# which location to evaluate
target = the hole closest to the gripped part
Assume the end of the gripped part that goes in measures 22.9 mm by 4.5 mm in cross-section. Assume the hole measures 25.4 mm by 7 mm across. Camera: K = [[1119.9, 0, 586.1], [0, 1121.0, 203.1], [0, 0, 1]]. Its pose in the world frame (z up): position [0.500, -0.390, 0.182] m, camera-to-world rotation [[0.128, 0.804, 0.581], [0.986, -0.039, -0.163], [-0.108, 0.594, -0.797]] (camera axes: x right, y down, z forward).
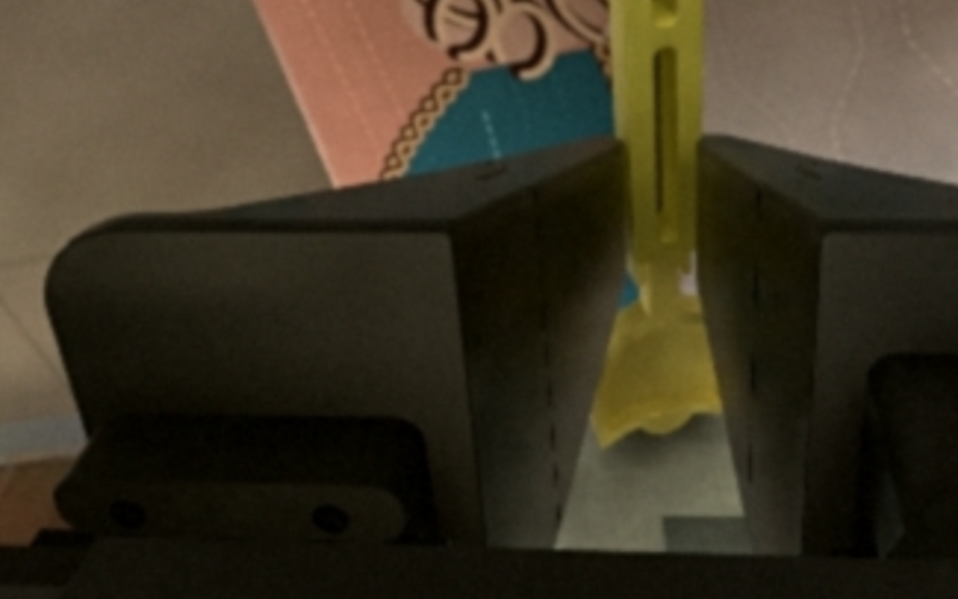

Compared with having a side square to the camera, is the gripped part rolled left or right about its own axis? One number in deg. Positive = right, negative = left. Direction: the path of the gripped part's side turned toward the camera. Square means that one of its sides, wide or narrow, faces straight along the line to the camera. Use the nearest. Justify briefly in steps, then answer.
Across its leading end, its midline runs from (596, 439) to (726, 405)
Square to the camera, that would run from (593, 423) to (731, 422)
So it's rolled about 19° right
Answer: 19
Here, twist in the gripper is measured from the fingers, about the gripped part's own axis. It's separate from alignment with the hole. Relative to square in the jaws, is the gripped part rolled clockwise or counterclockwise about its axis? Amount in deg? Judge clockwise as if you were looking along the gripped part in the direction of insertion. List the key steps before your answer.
Across its leading end, its midline runs from (596, 439) to (726, 405)
Square in the fingers, that would run from (594, 421) to (731, 423)
So it's rolled about 21° counterclockwise
Answer: 21° counterclockwise
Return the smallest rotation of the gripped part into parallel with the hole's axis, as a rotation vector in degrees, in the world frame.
[0, -1, 4]
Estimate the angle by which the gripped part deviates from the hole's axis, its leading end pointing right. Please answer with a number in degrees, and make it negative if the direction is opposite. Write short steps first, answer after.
Leading end at (662, 422)
50 mm back along its center line: (656, 148)
If it were straight, that would be at (626, 145)
The difference has a component of 29.5 px right
At about 8.07 px/mm, that's 29.5 / 8.07 = 3.7 mm
Its back end leans asin(3.7 / 50) = 4° that way, so its leading end points left
Answer: -4
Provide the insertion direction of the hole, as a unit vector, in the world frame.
[1.00, 0.00, 0.00]
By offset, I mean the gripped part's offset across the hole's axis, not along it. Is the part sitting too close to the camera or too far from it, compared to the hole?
Too far
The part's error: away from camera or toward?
Away from the camera.
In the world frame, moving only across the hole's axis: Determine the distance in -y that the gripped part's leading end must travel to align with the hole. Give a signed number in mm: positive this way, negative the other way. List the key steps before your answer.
Move right ≈ 10.9 mm, along [0.00, 0.99, -0.10]
Move away from the camera ≈ -15.4 mm, along [0.00, -0.10, -0.99]
y: 10.9 × 0.99 + -15.4 × -0.1 = 12.3 mm
Answer: -12.3
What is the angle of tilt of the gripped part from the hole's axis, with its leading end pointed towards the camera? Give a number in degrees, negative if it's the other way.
-1
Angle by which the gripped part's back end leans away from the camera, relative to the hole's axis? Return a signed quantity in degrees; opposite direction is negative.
-1
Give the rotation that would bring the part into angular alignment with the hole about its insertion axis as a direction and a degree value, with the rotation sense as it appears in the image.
clockwise 23 deg
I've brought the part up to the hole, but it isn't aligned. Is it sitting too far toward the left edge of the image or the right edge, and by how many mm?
The left edge, 10.9 mm
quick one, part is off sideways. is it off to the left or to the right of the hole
to the left
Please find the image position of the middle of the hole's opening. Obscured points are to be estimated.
(748, 536)
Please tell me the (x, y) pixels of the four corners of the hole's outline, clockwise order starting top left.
(661, 515), (837, 517), (841, 558), (658, 555)
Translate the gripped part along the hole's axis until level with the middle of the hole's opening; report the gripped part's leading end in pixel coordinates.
(667, 459)
